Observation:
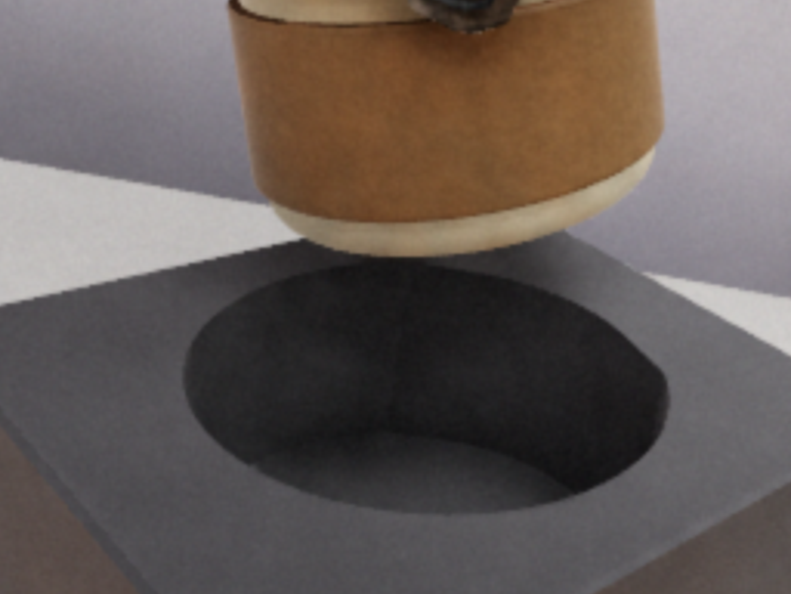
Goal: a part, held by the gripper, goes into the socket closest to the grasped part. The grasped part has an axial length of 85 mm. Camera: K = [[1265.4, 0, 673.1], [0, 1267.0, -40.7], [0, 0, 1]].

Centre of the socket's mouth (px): [435, 366]
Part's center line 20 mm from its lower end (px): [455, 74]
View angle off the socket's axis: 61 degrees
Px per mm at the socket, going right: 6.7

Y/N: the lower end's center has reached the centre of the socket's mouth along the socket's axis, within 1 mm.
No
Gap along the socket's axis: 17 mm
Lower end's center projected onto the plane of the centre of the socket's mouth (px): [455, 276]
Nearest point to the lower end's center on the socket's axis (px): [450, 261]

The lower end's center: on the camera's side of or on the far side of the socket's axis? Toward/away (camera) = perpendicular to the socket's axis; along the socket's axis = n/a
Far side

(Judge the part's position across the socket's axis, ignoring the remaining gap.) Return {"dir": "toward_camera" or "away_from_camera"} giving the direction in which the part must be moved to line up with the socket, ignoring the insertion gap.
{"dir": "toward_camera"}

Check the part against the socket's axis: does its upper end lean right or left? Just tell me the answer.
Left

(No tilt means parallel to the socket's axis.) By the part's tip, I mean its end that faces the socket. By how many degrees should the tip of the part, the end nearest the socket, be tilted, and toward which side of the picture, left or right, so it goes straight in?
13° to the left
